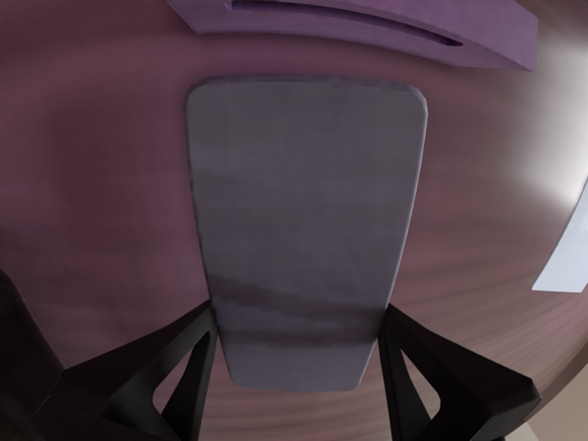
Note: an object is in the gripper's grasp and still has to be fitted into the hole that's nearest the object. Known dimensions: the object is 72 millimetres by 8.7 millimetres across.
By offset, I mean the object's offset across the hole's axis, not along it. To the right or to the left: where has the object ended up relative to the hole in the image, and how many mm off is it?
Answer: To the left, 13.8 mm

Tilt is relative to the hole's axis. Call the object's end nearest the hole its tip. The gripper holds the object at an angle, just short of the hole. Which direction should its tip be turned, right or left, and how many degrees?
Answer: Right, 2 degrees

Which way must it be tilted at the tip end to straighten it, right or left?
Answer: right

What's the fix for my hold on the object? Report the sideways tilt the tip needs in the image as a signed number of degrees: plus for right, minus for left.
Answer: 2°
